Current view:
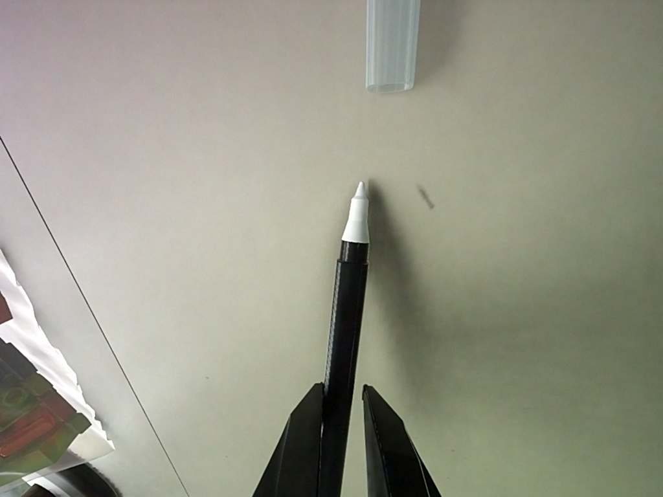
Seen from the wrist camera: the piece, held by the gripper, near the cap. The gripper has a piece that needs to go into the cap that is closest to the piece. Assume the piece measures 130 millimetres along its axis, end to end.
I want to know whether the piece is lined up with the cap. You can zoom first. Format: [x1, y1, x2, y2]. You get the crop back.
[220, 10, 480, 270]
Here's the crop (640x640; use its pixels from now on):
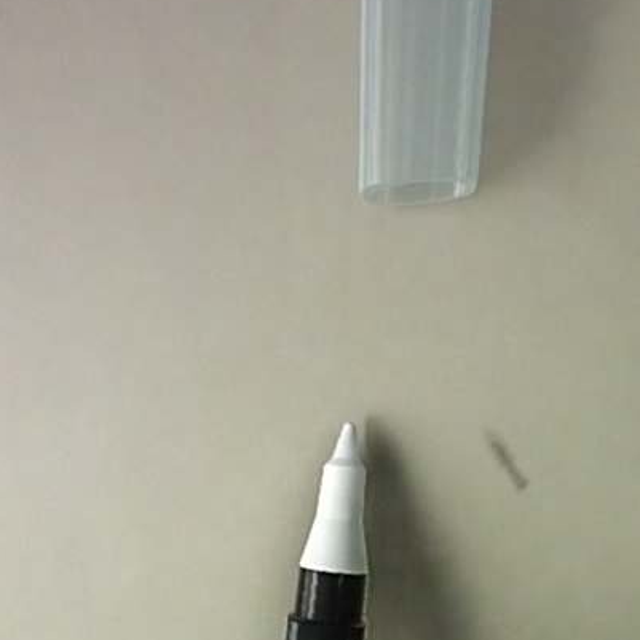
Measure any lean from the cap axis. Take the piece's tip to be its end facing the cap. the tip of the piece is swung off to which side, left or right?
right
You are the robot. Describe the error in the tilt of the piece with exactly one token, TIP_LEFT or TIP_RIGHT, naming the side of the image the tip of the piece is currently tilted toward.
TIP_RIGHT
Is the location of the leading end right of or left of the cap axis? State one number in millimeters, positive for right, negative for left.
-6.3
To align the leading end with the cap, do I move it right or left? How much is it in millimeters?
right, 6.3 mm
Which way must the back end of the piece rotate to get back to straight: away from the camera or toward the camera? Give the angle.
Away from the camera, 17°
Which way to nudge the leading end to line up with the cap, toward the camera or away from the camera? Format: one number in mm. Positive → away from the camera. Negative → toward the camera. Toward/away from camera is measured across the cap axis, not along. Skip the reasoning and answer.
-4.0
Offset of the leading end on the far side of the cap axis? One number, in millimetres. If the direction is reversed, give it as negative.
4.0
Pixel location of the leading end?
(350, 421)
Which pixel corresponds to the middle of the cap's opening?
(417, 193)
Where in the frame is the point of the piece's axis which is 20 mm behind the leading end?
(331, 589)
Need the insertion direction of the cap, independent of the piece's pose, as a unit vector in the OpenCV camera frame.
[-0.05, -0.91, -0.40]
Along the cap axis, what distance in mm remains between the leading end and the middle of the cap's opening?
21.0 mm
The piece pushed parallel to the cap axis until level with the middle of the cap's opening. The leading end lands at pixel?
(351, 207)
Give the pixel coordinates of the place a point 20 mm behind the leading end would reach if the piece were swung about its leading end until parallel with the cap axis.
(349, 578)
